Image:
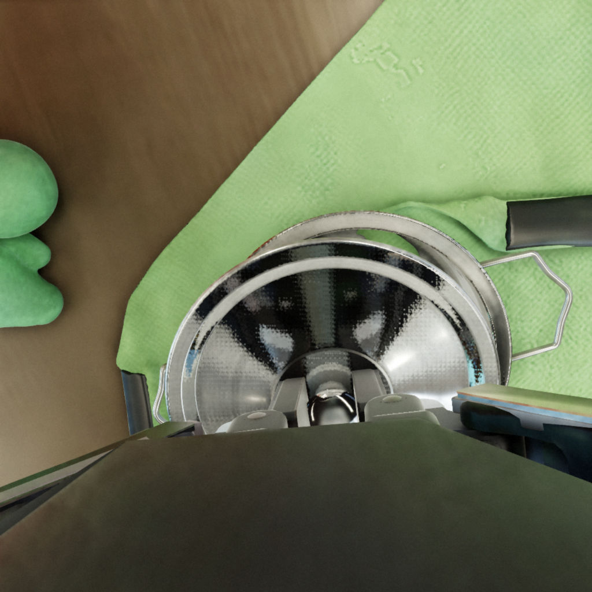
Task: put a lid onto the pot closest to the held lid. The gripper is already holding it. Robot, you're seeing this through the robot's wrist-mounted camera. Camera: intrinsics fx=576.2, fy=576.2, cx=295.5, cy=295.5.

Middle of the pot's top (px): (359, 364)
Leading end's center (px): (331, 395)
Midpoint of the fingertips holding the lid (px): (333, 410)
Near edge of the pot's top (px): (330, 212)
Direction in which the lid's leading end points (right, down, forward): [0.00, -0.38, 0.92]
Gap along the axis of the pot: 19.6 mm
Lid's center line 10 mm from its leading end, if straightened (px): (333, 410)
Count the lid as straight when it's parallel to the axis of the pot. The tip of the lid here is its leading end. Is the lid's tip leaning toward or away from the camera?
It's leaning toward the camera.
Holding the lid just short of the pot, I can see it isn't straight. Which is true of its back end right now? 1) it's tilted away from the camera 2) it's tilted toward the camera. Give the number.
1
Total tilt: 8°
